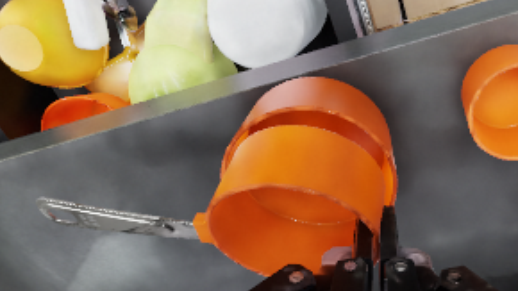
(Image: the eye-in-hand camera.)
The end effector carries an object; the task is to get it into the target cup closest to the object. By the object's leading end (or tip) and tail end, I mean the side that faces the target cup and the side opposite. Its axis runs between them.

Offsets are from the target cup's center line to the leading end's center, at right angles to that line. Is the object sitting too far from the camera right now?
No
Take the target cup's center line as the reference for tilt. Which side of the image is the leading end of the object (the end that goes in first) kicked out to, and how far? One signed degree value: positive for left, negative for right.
-2.2°
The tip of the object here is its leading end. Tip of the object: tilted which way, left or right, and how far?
2.2° to the right
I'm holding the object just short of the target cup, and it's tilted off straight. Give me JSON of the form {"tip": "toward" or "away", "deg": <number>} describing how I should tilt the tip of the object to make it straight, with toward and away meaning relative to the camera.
{"tip": "away", "deg": 18.7}
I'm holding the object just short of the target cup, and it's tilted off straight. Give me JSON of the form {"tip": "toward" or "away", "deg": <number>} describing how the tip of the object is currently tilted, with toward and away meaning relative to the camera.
{"tip": "toward", "deg": 18.7}
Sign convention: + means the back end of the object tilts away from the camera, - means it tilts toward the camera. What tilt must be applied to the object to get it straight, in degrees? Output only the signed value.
-18.7
